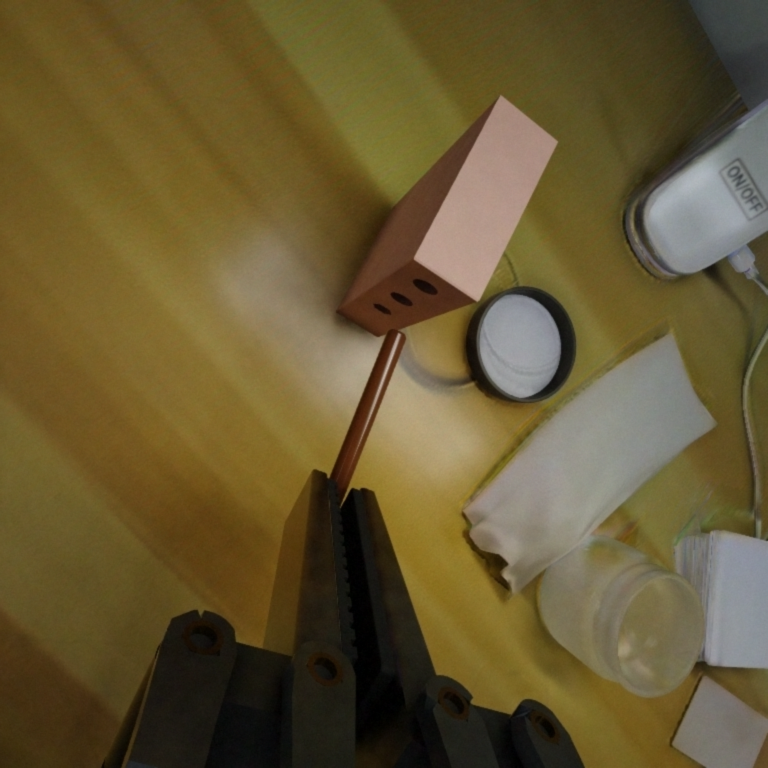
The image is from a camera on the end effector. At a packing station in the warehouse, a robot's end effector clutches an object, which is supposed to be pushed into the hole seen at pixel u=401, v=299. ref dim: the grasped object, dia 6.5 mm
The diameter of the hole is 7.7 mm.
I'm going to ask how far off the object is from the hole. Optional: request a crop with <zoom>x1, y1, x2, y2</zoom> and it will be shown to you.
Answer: <zoom>340, 260, 500, 420</zoom>
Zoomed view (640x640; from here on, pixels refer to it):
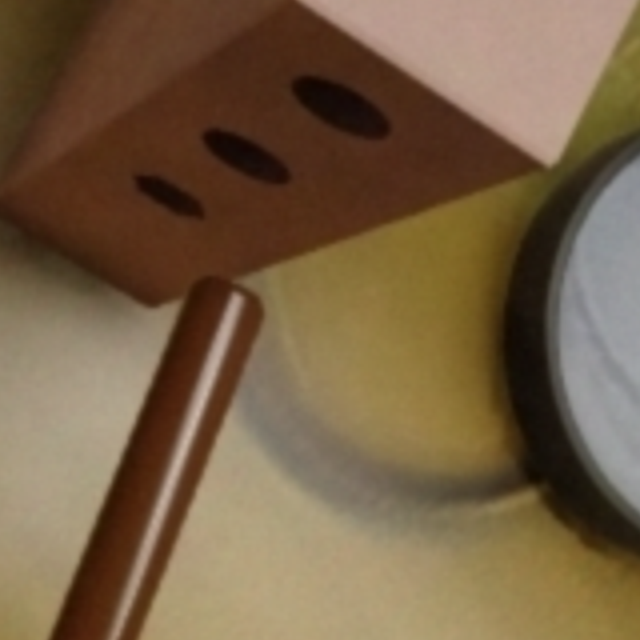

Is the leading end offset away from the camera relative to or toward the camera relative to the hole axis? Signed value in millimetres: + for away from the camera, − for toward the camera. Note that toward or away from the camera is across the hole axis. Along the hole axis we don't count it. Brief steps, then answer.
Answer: Leading end at [231, 290], hole at [245, 157]
Gap along the axis ≈ 8.4 mm
Pushed straight in, it lands at [278, 200]
Its miss has a component of 22.8 px away from the camera
Scale that way ≈ 4.11 px/mm
Offset = 22.8 / 4.11 = 5.5 mm
Answer: +5.5

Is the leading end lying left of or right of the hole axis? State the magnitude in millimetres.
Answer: right, 3.8 mm
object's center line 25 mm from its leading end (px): [116, 582]
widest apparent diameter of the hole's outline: 100 px
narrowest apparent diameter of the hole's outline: 33 px
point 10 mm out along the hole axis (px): [187, 268]
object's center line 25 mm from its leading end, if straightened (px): [86, 568]
